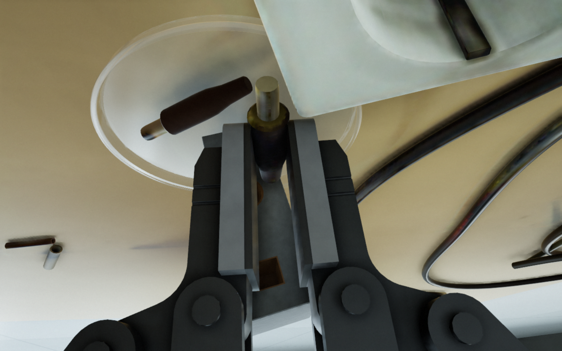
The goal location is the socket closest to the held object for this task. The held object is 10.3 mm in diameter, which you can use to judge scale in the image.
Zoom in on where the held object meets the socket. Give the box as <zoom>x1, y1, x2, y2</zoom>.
<zoom>160, 50, 340, 230</zoom>
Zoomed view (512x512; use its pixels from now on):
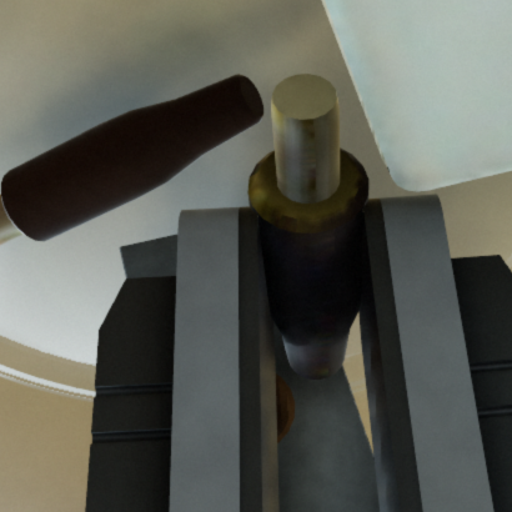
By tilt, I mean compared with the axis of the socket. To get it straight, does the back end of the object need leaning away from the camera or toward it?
Toward the camera
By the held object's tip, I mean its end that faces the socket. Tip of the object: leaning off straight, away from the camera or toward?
Toward
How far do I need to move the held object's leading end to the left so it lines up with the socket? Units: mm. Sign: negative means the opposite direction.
+9
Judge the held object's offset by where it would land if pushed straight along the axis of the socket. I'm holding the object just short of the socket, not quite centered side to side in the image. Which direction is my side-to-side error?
Rightward.
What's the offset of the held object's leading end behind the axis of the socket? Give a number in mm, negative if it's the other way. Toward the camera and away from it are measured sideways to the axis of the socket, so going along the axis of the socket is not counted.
+1
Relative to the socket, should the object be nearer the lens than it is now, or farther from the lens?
Nearer
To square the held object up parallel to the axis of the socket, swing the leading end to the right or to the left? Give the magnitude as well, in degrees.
left, 1.0°
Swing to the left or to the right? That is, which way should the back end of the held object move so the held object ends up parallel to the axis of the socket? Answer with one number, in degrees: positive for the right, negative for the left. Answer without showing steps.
+1.0
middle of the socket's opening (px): (242, 409)
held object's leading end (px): (316, 357)
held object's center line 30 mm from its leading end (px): (307, 168)
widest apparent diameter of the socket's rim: 95 px
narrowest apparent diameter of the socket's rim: 84 px
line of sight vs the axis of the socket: 27.3°
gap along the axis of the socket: 9 mm
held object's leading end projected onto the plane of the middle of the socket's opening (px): (316, 394)
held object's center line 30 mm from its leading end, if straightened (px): (314, 177)
